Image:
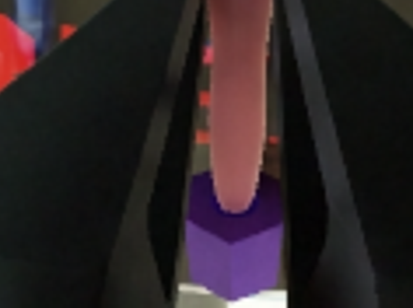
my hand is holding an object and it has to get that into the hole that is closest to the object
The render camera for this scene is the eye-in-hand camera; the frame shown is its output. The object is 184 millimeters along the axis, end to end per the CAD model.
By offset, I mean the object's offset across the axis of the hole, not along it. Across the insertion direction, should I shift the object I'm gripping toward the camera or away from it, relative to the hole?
I should shift it away from the camera.
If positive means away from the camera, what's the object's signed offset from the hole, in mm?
-3.6 mm
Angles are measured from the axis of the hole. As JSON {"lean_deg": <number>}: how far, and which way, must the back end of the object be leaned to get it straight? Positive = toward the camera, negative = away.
{"lean_deg": -5}
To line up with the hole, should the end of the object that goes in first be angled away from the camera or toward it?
toward
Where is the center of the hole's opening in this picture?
[235, 200]
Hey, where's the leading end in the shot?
[234, 208]
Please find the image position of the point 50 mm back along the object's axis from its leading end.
[237, 110]
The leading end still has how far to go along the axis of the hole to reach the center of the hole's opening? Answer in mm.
1.3 mm
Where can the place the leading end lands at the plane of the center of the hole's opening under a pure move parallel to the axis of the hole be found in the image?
[234, 211]
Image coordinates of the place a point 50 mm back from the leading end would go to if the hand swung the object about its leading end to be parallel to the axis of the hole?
[233, 95]
